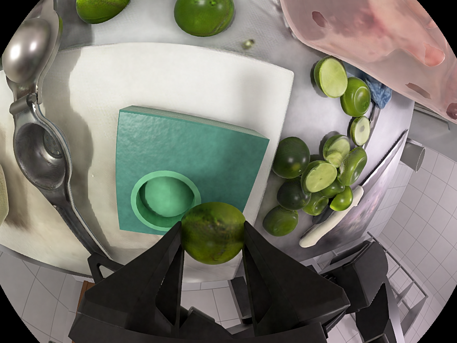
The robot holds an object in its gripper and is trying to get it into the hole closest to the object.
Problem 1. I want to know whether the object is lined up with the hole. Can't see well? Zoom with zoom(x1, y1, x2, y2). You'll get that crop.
zoom(90, 100, 290, 300)
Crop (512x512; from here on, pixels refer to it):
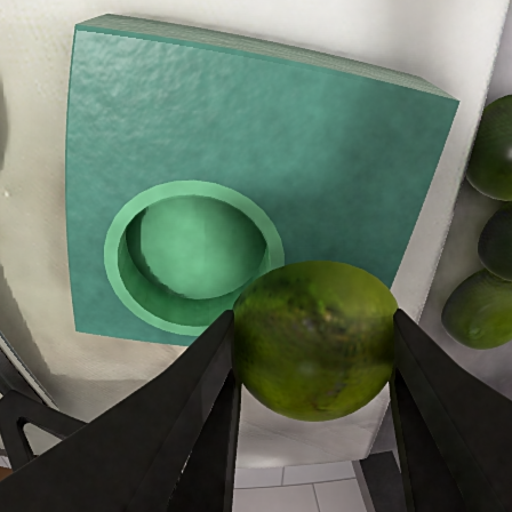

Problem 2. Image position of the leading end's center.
(314,333)

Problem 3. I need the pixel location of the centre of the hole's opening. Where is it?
(193,267)

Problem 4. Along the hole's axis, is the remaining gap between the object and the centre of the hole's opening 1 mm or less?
no

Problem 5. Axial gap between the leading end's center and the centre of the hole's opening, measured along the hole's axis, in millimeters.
24.7 mm

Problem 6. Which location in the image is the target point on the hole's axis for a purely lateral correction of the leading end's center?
(189,326)

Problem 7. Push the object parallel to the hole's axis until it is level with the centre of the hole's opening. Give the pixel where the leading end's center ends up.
(300,276)

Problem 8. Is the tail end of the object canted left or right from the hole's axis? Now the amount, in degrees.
left, 8 degrees

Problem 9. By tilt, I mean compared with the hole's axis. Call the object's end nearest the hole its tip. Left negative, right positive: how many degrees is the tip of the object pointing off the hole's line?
8°

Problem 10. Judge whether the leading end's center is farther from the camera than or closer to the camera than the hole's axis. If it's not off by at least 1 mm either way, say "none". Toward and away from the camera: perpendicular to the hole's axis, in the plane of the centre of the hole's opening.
farther

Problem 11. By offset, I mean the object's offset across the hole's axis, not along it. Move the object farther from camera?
No

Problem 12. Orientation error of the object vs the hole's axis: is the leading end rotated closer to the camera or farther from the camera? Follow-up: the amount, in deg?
farther, 2 degrees

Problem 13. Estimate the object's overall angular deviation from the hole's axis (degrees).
8 degrees
